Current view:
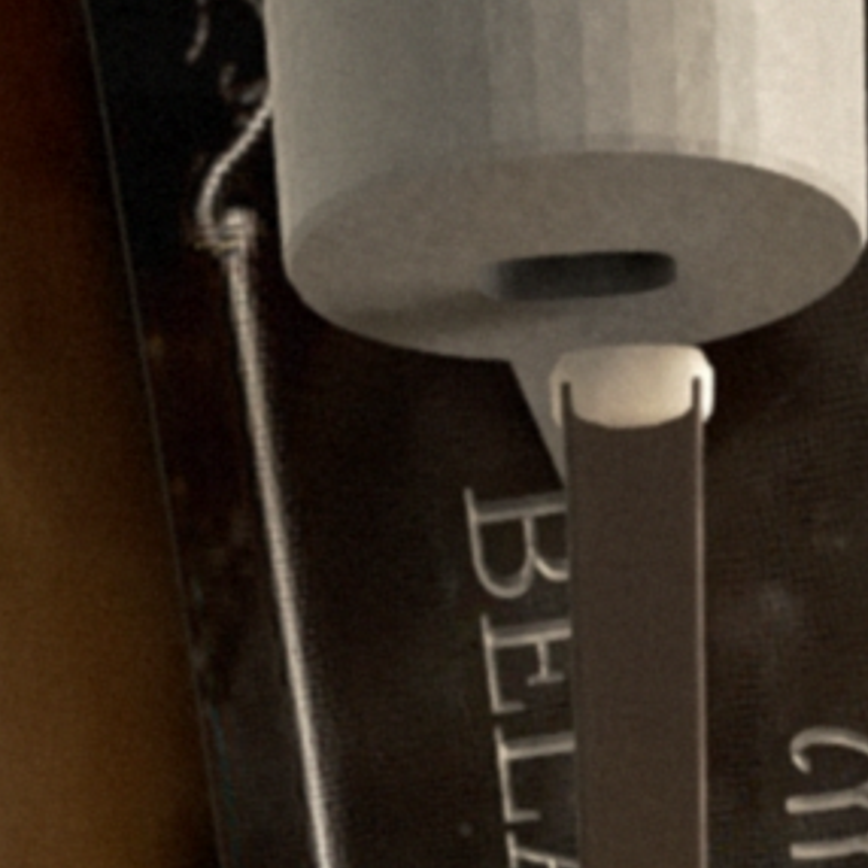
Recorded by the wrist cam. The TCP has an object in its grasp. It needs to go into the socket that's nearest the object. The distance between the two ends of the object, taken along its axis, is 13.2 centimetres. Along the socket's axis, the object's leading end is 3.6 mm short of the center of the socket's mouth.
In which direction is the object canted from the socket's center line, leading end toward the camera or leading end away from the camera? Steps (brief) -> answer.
If it were straight, the object would be seen about 74° from end-on
It's seen about 80° from end-on
Its rear end leans 80 - 74 = 6° away from the camera, so its leading end points toward the camera
So: toward

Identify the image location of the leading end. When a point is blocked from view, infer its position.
(630, 349)

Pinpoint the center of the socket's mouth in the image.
(576, 277)

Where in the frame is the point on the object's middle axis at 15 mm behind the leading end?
(636, 614)

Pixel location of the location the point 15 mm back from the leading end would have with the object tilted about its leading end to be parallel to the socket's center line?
(642, 613)

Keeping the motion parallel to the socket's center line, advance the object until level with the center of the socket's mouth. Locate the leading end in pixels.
(627, 283)

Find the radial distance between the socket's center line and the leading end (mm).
3.3
